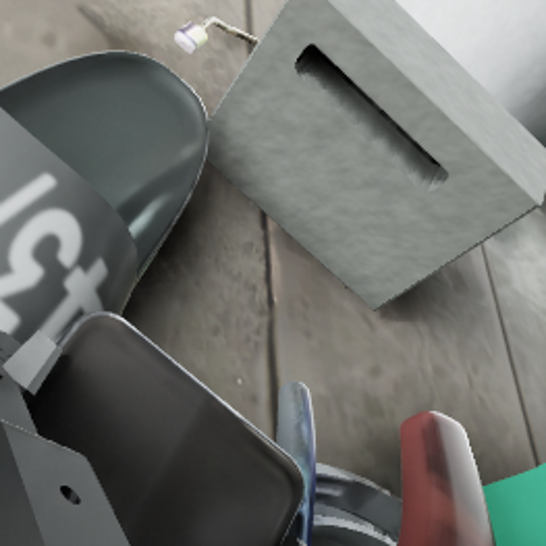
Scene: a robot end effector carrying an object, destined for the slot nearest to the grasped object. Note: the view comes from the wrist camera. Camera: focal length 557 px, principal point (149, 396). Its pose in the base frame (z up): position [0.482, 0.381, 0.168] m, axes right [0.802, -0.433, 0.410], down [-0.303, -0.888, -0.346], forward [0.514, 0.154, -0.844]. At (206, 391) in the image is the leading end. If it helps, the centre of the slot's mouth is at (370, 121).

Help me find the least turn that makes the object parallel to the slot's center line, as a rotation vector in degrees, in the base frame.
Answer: [-5, 8, -3]

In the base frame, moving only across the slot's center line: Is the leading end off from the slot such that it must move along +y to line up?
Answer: yes

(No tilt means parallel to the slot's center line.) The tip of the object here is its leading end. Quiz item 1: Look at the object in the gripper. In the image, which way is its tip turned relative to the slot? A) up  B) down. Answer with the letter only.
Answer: A

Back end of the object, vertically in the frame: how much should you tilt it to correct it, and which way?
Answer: 10°, up

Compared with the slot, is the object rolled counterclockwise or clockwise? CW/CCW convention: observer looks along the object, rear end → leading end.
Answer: clockwise

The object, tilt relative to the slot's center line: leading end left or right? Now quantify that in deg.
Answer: right, 2 degrees

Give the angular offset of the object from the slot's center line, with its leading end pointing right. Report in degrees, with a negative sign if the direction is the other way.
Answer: +2

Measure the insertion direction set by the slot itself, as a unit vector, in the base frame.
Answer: [0.88, 0.48, 0.00]
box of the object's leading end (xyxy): [108, 306, 301, 467]
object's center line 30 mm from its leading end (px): (142, 492)
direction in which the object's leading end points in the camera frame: [0.52, -0.77, 0.37]
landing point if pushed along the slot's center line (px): (378, 123)
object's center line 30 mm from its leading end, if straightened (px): (145, 486)
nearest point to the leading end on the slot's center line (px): (195, 387)
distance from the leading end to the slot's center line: 3.0 mm
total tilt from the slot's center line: 10 degrees
